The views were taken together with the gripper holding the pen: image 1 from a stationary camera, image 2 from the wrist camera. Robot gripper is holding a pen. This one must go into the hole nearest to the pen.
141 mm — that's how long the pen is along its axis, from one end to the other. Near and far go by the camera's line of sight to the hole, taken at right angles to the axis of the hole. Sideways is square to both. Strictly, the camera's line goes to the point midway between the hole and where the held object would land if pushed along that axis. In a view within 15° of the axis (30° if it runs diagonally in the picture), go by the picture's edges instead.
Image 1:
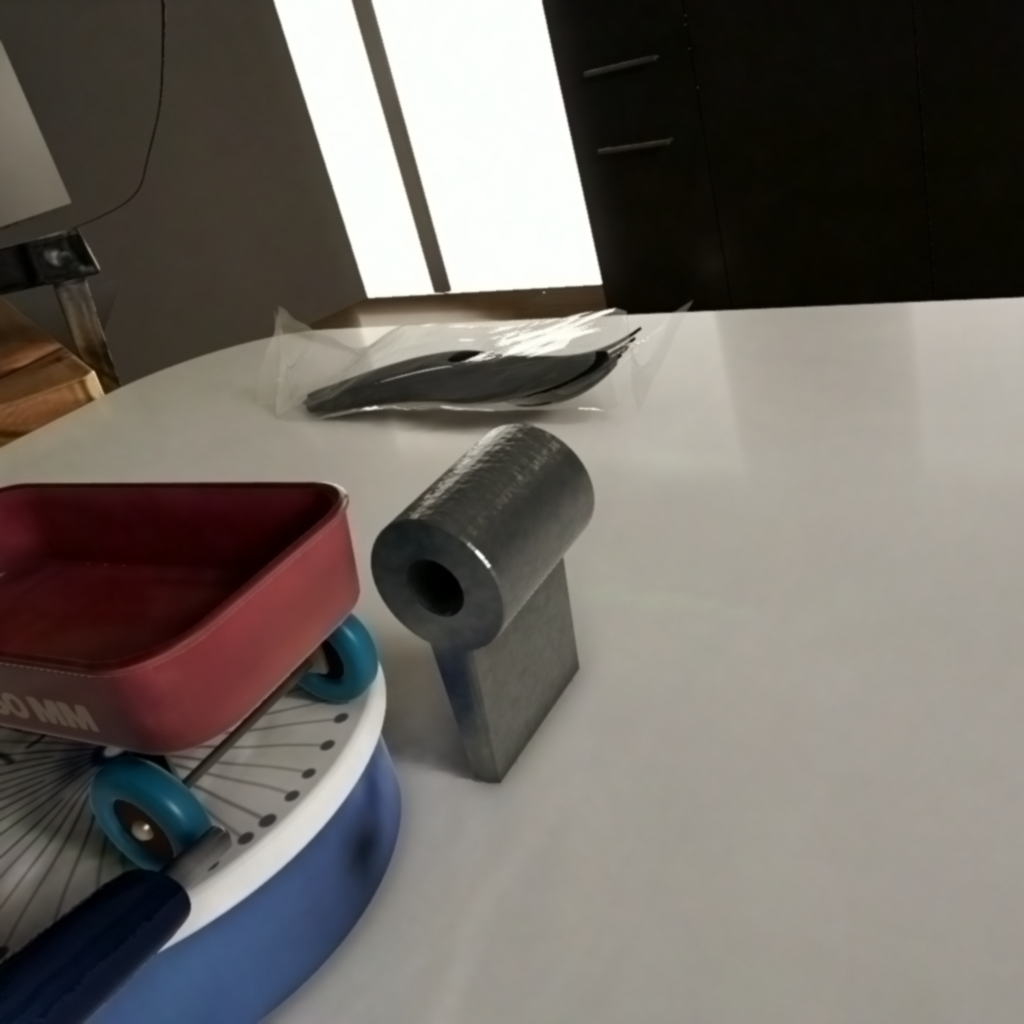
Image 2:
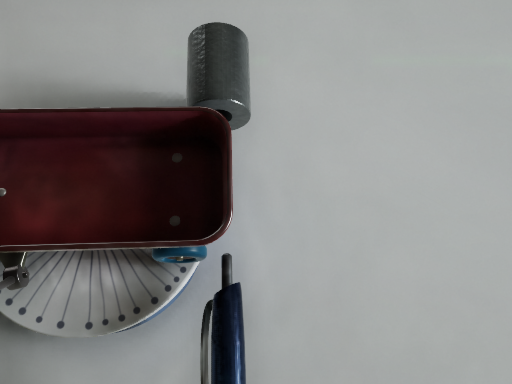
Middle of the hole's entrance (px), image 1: (435, 588)
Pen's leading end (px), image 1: (225, 833)
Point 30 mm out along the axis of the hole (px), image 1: (336, 693)
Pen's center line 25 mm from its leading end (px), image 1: (75, 965)
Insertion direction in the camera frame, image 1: [0.47, -0.50, 0.73]
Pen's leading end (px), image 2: (226, 253)
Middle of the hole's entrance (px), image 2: (218, 116)
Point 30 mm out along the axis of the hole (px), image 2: (218, 181)
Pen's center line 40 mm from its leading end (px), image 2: (228, 367)
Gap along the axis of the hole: 59 mm
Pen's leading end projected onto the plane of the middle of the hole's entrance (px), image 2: (225, 117)
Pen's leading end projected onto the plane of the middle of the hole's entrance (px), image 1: (448, 591)
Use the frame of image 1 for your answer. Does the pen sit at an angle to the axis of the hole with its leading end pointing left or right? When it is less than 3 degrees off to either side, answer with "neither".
Right
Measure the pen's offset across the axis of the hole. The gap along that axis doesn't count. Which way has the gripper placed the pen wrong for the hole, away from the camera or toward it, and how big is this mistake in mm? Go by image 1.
Toward the camera, 2 mm.
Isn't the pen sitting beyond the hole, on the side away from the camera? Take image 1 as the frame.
No
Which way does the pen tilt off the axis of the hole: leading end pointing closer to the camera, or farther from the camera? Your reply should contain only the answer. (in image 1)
Farther
